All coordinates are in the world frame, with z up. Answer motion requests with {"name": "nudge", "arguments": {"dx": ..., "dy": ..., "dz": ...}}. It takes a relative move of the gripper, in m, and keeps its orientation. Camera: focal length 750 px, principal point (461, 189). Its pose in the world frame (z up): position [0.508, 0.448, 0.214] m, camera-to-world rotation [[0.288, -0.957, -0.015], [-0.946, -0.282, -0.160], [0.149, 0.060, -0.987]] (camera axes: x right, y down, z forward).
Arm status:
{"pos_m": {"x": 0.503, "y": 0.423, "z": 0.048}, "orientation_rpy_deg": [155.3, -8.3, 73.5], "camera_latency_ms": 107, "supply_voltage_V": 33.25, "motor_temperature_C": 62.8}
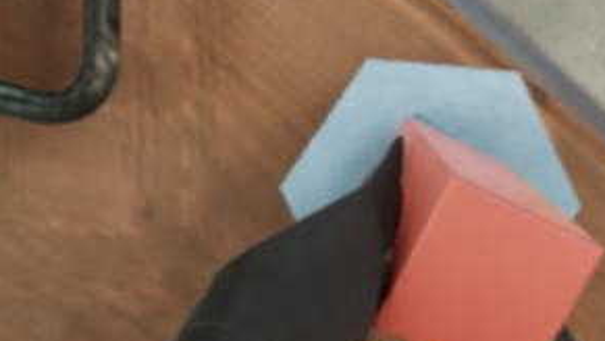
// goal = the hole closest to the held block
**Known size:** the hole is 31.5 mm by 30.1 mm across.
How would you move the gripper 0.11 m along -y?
{"name": "nudge", "arguments": {"dx": 0.000, "dy": -0.110, "dz": 0.000}}
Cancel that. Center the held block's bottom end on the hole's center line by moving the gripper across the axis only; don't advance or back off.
{"name": "nudge", "arguments": {"dx": -0.001, "dy": -0.002, "dz": 0.000}}
